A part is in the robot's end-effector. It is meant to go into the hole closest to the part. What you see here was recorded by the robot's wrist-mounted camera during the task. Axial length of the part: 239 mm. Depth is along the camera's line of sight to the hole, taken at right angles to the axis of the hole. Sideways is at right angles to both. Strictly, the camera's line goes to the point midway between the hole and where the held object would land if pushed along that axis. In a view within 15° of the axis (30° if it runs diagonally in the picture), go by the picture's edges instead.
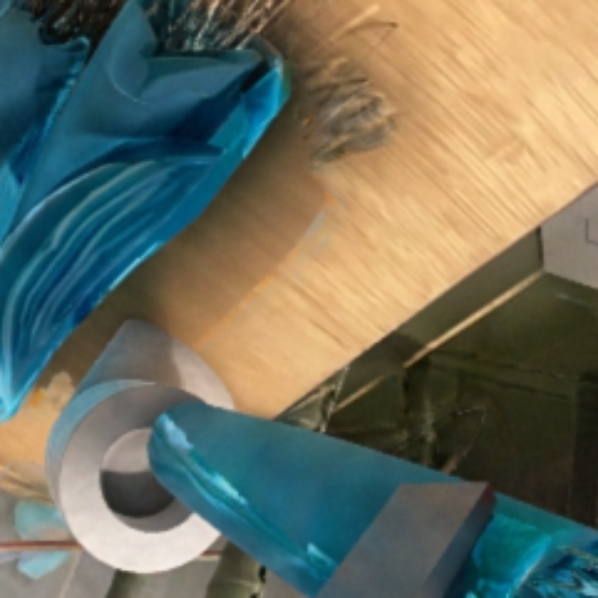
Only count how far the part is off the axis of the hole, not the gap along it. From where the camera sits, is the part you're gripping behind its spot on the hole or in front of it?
Behind
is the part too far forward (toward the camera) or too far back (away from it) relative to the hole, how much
too far back, 7.6 mm
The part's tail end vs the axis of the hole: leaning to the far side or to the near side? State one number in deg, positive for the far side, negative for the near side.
-1
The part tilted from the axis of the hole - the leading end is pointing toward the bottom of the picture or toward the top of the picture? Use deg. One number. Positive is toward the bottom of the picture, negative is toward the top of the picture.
-1
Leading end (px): (194,450)
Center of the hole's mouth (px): (152,481)
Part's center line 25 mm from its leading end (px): (217,462)
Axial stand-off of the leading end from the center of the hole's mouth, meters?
Unclear at this size: about 0.0000 to 0.0150 m. A closer look would settle it.
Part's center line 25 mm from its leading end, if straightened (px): (218,461)
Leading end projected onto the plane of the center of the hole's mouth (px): (192,449)
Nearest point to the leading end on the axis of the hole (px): (155,482)
